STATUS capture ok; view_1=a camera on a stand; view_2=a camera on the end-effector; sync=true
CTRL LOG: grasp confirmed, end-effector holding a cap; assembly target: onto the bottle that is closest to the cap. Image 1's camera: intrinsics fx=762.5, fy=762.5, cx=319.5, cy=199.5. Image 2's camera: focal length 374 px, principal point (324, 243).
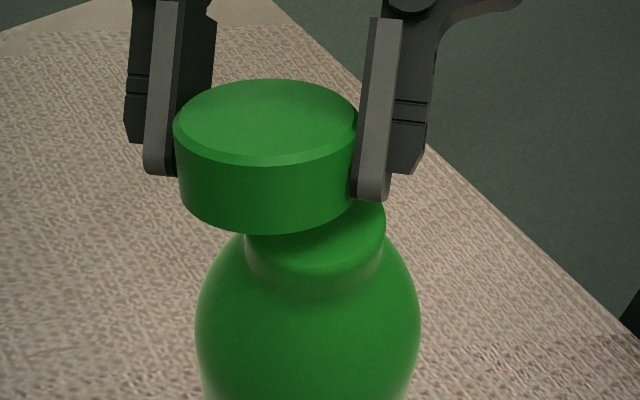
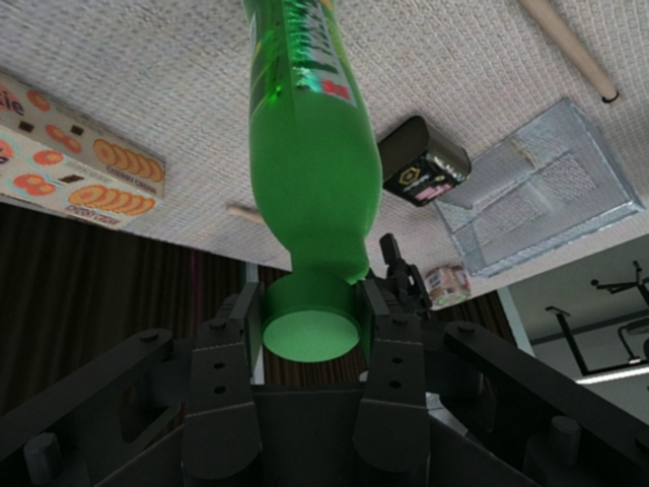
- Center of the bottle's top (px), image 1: (315, 211)
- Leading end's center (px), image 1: (269, 183)
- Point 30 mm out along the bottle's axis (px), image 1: (321, 119)
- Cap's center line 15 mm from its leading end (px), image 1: (267, 124)
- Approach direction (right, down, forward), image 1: [-0.05, 0.64, 0.77]
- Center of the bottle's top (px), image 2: (331, 275)
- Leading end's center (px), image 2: (310, 302)
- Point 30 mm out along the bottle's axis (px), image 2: (342, 344)
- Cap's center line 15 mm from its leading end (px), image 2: (310, 333)
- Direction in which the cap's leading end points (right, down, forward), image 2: [-0.03, -0.70, 0.72]
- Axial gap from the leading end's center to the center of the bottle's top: 10.0 mm
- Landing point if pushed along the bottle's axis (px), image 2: (308, 281)
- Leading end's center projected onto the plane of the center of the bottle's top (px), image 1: (269, 211)
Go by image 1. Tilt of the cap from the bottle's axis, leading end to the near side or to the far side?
Near side
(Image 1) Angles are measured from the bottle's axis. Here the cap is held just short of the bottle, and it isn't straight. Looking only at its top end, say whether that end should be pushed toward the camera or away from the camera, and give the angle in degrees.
Toward the camera, 18°
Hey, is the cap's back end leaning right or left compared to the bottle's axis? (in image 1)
Left
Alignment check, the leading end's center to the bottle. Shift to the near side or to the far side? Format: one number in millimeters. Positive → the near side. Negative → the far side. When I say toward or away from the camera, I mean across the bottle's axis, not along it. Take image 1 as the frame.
-0.5
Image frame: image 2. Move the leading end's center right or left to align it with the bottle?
Right
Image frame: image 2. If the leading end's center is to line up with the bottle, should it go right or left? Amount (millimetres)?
Right, 10.6 mm
